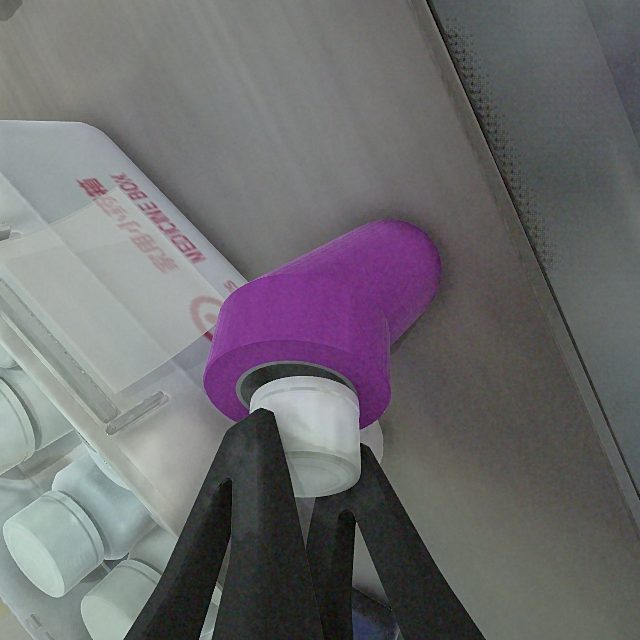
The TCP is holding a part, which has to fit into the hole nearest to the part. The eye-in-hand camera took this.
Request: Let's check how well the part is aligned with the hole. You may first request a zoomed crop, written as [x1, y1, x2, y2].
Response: [200, 300, 420, 520]
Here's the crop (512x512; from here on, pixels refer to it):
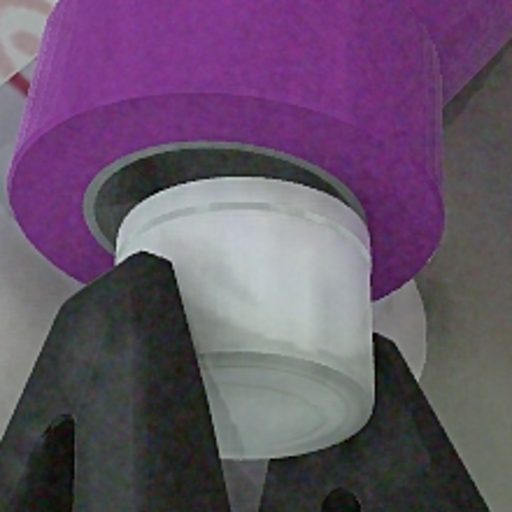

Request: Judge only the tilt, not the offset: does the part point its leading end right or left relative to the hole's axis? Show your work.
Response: Leading end at [244, 246]
10 mm back along its center line: [241, 335]
If it were straight, that would be at [235, 334]
The difference has a component of 6.1 px right
At about 10.12 px/mm, that's 6.1 / 10.12 = 0.6 mm
Its tail end leans asin(0.6 / 10) = 3° that way, so its leading end points left
So: Left

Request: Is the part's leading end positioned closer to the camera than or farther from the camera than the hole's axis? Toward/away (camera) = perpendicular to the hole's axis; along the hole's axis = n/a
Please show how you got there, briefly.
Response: Leading end at [244, 246], hole at [224, 223]
Gap along the axis ≈ 1.4 mm
Pushed straight in, it lands at [245, 235]
Its miss has a component of 9.5 px farther from the camera
Scale that way ≈ 5.0 px/mm
Offset = 9.5 / 5.0 = 1.9 mm
So: Farther
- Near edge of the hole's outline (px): [231, 148]
